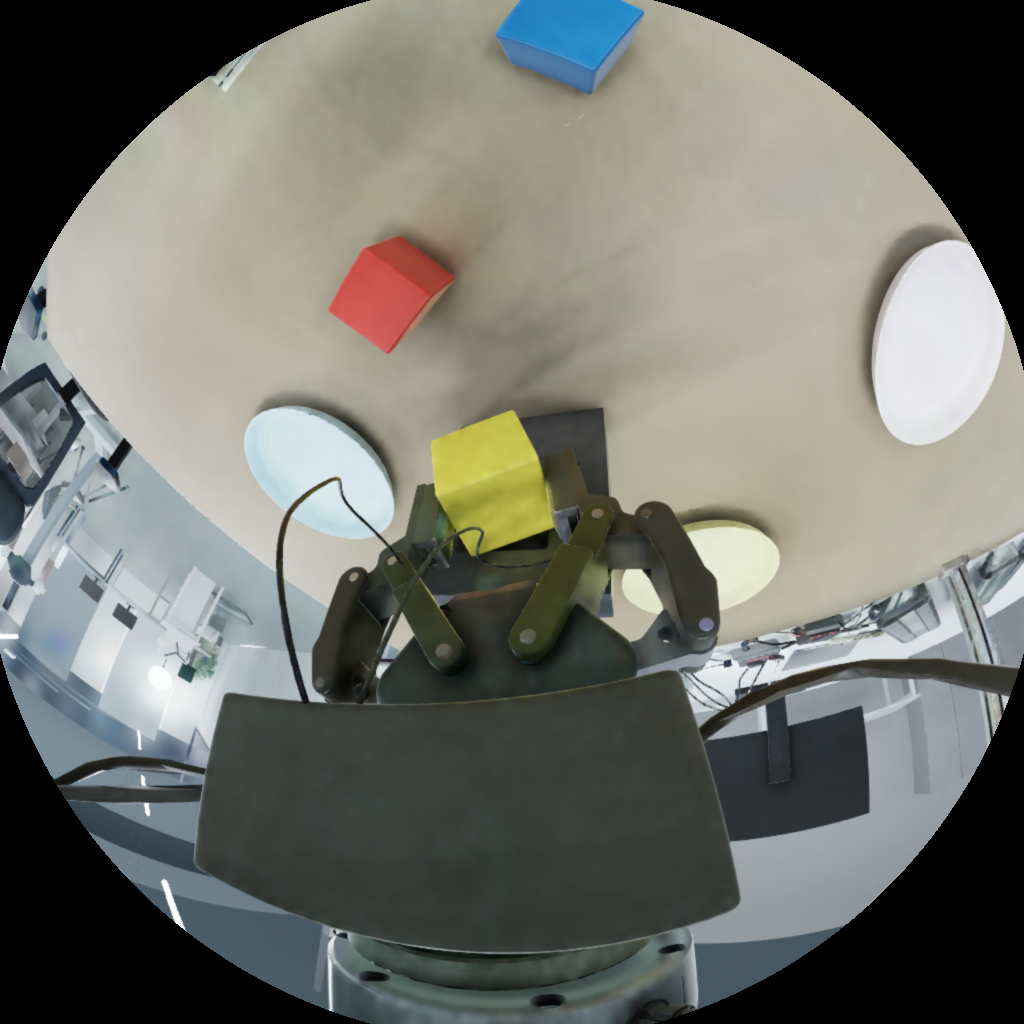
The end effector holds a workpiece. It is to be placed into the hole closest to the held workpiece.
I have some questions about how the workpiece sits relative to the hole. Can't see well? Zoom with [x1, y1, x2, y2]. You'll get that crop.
[420, 440, 610, 630]
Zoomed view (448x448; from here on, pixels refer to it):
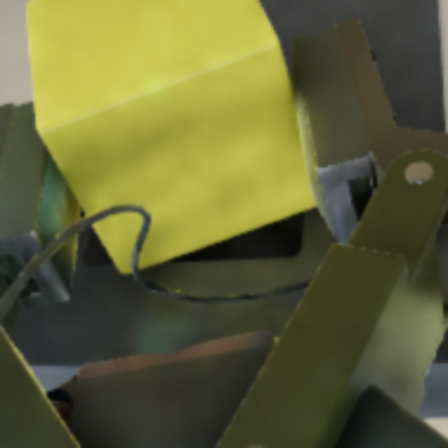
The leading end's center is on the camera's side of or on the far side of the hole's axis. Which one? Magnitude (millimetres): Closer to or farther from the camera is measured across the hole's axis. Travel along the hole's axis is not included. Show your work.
Leading end at (201, 173), hole at (203, 174)
Gap along the axis ≈ 0.5 mm
Pushed straight in, it lands at (201, 174)
Its miss has a component of 1.2 px away from the camera
Scale that way ≈ 2.83 px/mm
Offset = 1.2 / 2.83 = 0.4 mm
So: Far side, 0.4 mm
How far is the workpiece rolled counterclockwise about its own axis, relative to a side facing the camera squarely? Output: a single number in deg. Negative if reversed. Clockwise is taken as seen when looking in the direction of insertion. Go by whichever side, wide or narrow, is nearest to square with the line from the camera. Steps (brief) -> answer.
Across its leading end, its midline runs from (108, 207) to (294, 138)
Square to the camera, that would run from (109, 211) to (292, 134)
So it's rolled about 4° clockwise
So: -4
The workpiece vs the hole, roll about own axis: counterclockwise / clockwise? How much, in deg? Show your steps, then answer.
Across its leading end, its midline runs from (108, 207) to (294, 138)
Matched to the hole, that would run from (110, 179) to (298, 165)
So it's rolled about 22° counterclockwise
So: Counterclockwise, 22°
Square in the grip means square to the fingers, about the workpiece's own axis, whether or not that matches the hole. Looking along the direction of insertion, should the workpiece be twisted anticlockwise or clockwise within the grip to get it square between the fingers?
clockwise
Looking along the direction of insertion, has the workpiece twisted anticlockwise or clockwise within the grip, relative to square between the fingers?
anticlockwise
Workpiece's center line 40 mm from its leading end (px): (149, 49)
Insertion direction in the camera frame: [0.27, 0.66, 0.70]
